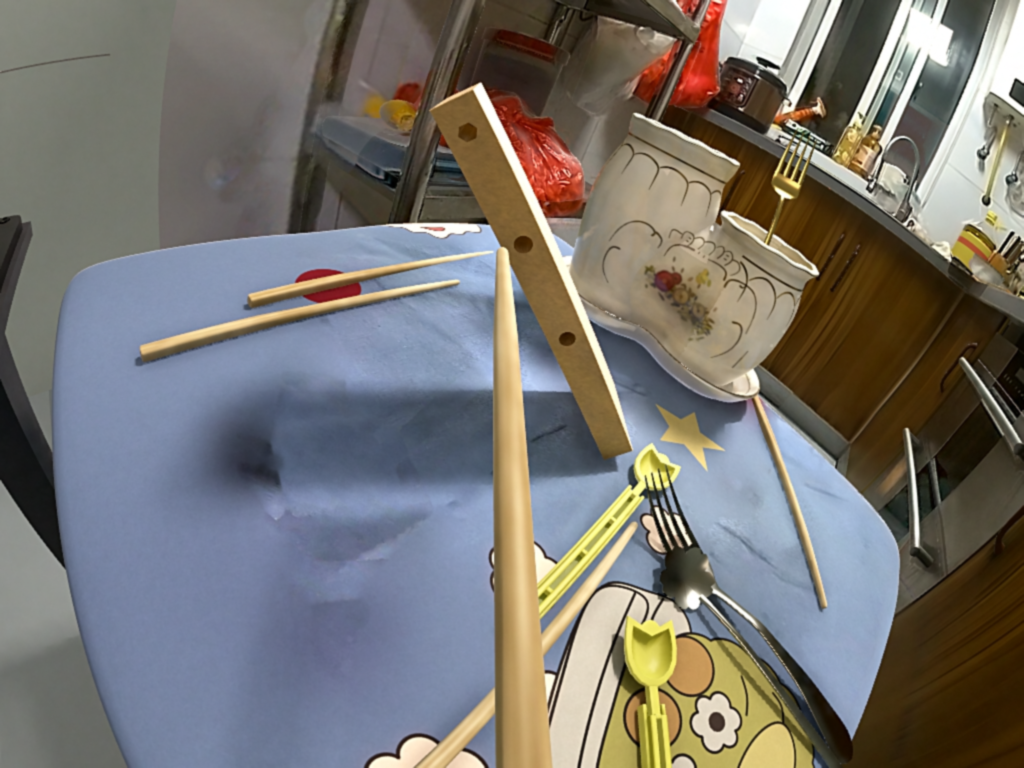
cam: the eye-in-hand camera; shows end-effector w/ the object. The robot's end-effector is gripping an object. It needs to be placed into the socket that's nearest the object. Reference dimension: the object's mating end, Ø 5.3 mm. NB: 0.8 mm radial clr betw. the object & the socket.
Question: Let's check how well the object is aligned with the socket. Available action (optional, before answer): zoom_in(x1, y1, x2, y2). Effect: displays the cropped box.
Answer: zoom_in(440, 160, 560, 280)
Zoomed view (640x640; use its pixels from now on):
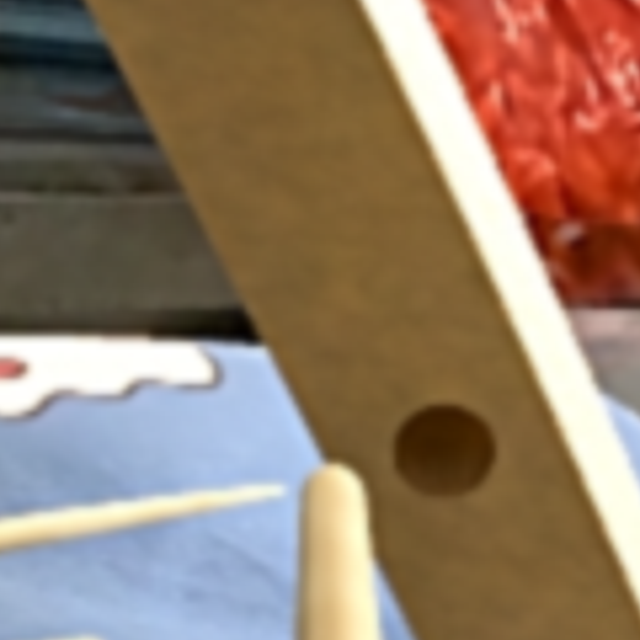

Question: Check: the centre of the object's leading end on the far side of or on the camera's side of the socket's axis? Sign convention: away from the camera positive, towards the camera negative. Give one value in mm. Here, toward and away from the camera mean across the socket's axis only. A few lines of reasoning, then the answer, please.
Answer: Leading end at (331,485), socket at (444,451)
Gap along the axis ≈ 16.1 mm
Pushed straight in, it lands at (331,394)
Its miss has a component of 62.5 px towards the camera
Scale that way ≈ 13.44 px/mm
Offset = 62.5 / 13.44 = 4.7 mm
Answer: -4.7

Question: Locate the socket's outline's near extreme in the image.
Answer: (442,403)

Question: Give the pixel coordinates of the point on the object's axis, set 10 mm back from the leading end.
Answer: (334,553)

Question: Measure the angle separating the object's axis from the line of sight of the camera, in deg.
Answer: 23
